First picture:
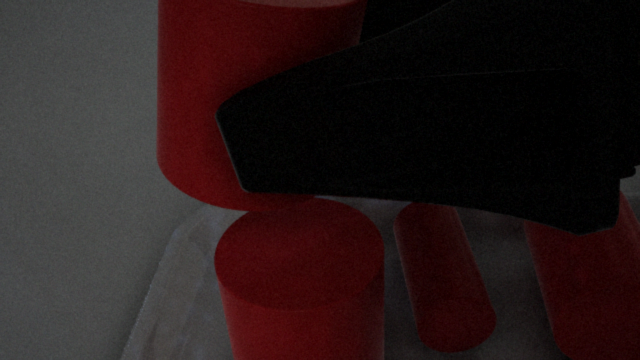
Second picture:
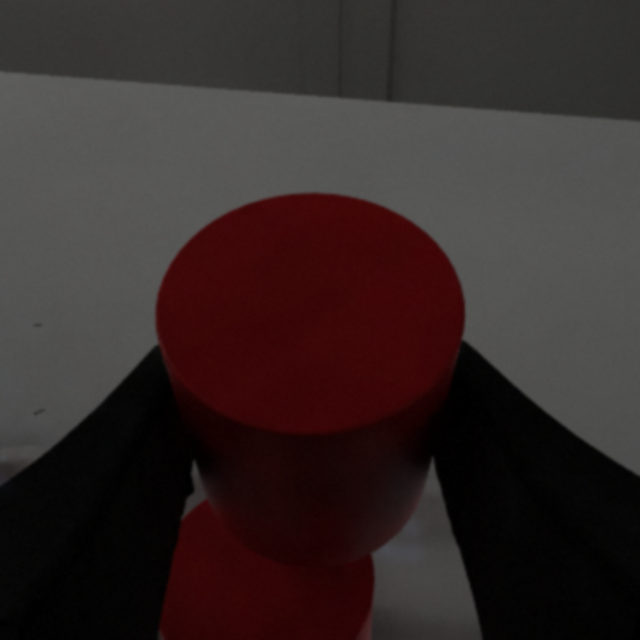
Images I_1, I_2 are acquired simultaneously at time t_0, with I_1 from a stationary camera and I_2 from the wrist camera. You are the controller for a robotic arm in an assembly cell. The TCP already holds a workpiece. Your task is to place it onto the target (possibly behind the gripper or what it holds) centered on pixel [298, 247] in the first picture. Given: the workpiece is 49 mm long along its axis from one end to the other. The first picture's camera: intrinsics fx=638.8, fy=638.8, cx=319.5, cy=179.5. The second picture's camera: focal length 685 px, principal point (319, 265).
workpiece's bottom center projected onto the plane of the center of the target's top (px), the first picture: (256, 225)

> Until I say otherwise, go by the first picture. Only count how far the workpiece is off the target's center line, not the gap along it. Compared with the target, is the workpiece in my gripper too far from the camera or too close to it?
It's too far from the camera.

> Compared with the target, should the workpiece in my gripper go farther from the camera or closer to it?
It should go closer to the camera.
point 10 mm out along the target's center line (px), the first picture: (295, 218)
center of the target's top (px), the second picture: (264, 570)
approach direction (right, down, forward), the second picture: [0.01, 0.81, 0.59]
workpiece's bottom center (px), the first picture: (246, 157)
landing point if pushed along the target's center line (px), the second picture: (315, 518)
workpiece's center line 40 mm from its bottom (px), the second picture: (311, 331)
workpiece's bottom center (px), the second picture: (314, 451)
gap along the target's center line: 22.5 mm
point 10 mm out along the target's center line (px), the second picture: (261, 542)
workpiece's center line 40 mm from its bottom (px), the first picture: (262, 8)
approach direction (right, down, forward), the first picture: [0.06, 0.81, 0.58]

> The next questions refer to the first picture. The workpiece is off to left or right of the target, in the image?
Left

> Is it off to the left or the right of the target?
left

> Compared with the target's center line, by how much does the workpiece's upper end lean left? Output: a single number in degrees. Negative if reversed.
-12

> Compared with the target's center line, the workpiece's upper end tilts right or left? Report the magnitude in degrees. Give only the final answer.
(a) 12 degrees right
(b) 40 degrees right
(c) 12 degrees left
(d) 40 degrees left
a

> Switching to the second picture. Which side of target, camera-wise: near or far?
Far.
